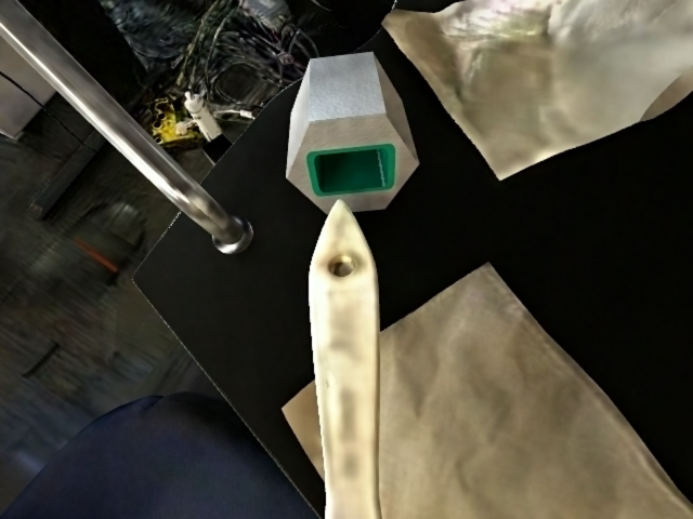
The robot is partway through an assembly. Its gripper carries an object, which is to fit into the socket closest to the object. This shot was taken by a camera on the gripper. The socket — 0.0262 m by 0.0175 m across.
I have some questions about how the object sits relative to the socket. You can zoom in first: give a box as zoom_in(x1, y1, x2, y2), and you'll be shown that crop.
zoom_in(120, 30, 500, 410)
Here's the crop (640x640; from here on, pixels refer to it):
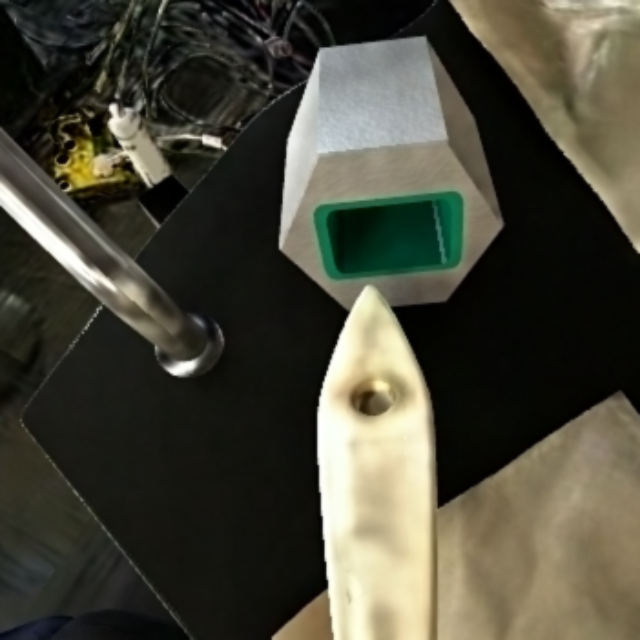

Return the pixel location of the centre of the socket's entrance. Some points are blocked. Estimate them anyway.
[390, 238]

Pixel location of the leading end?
[372, 302]

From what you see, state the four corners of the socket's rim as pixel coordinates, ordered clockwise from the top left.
[324, 211], [451, 198], [450, 263], [336, 274]

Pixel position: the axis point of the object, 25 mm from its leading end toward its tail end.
[376, 395]

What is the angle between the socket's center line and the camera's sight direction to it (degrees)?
39

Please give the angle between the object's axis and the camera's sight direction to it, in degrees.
47

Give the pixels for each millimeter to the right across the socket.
4.6

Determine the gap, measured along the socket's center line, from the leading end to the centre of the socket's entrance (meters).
0.0093

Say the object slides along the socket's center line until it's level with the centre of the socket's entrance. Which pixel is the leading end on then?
[370, 273]

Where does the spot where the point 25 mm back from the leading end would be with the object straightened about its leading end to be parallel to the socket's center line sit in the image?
[377, 394]

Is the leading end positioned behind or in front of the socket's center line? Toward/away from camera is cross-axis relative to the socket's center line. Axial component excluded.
behind

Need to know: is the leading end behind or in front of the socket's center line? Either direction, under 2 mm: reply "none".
behind
